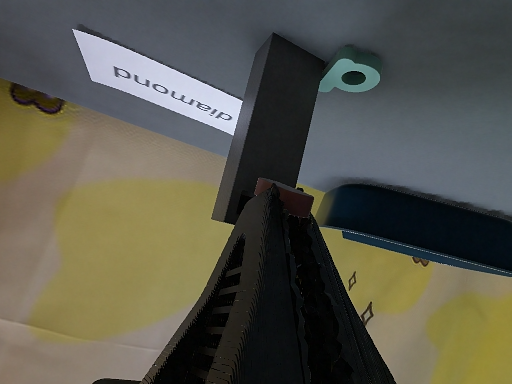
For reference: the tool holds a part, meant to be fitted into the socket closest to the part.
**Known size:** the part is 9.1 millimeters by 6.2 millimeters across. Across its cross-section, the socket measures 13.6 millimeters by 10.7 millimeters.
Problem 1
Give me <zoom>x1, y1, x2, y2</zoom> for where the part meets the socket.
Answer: <zoom>190, 120, 360, 290</zoom>
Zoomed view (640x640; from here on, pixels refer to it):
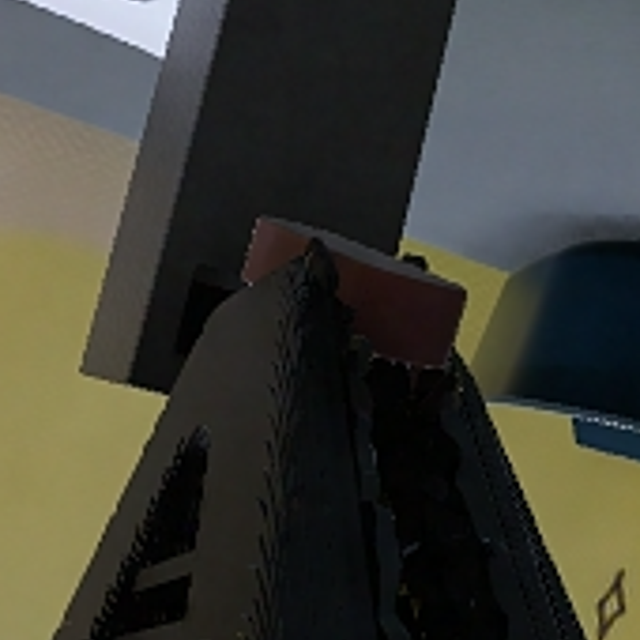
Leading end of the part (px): (279, 251)
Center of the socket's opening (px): (237, 322)
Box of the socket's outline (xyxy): [172, 261, 299, 381]
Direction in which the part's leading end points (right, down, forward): [-0.33, -0.20, 0.92]
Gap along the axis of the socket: 20.9 mm
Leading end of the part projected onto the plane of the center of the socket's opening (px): (201, 259)

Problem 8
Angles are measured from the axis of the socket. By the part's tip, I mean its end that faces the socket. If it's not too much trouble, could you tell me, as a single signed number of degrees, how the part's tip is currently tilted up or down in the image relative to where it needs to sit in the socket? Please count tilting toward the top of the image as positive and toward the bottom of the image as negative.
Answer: +12.7°

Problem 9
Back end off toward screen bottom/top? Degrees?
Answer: Toward screen bottom, 12.7°

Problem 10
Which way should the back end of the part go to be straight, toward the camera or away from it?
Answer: Away from the camera, by 4.1°.

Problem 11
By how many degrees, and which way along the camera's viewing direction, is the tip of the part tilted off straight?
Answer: 4.1° away from the camera

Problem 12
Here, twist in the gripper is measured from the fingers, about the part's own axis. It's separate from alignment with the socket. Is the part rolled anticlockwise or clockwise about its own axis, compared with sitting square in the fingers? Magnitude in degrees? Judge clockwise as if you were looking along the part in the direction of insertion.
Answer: 7.5 degrees anticlockwise

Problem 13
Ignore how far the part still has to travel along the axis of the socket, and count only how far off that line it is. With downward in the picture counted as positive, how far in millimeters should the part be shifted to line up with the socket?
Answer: +7.3 mm

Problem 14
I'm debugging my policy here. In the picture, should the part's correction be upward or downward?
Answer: Downward

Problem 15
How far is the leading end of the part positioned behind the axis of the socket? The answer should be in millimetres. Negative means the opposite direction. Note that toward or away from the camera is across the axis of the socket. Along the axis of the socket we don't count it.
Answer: -4.3

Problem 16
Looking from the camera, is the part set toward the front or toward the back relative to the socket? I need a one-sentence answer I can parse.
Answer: It is set toward the front.

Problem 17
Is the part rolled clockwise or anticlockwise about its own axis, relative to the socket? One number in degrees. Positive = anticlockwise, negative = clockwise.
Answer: 4.4
